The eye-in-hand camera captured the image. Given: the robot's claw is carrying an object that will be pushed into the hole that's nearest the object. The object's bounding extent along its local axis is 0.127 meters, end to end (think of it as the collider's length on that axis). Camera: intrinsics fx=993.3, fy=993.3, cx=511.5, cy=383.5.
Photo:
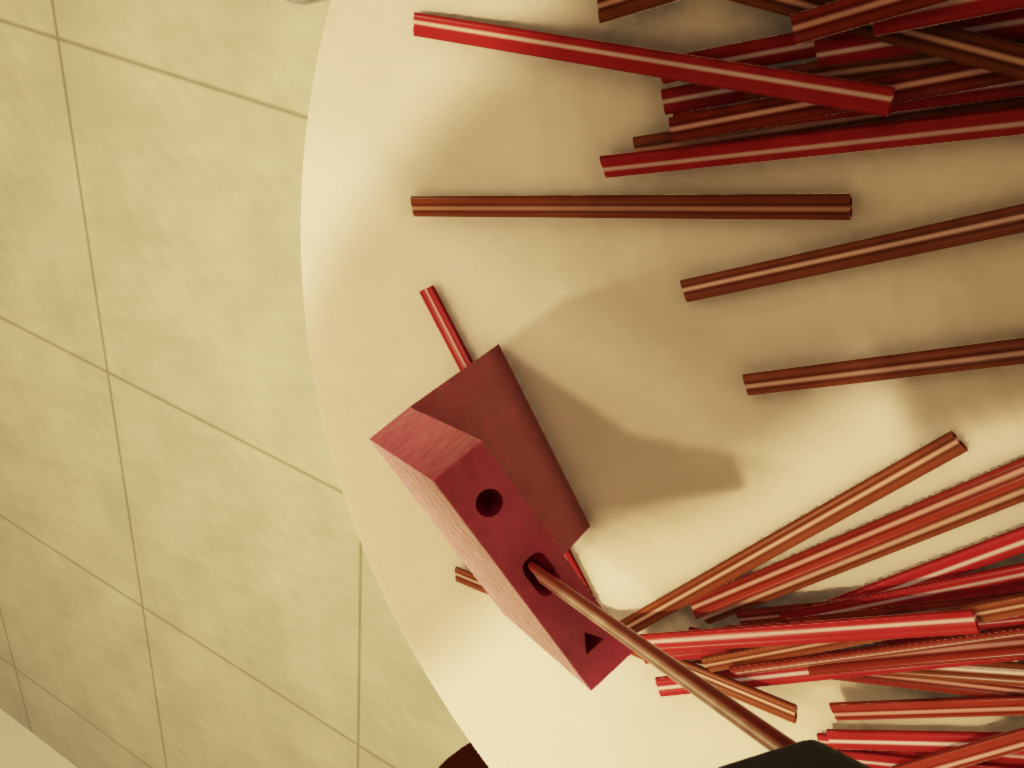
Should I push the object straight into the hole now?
Not yet. Swing the object's rear end 5° to the right and 4° toward the bottom of the picture, pivoting on its leading end. Move the object 4.4 mm to the right and 3.0 mm toward the bottom of the picture. Then slide it straight in.
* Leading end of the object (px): (537, 573)
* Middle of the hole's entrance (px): (541, 574)
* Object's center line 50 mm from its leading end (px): (630, 639)
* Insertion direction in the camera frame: [-0.37, -0.11, 0.92]
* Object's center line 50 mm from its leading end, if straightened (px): (653, 656)
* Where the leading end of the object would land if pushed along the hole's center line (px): (524, 563)
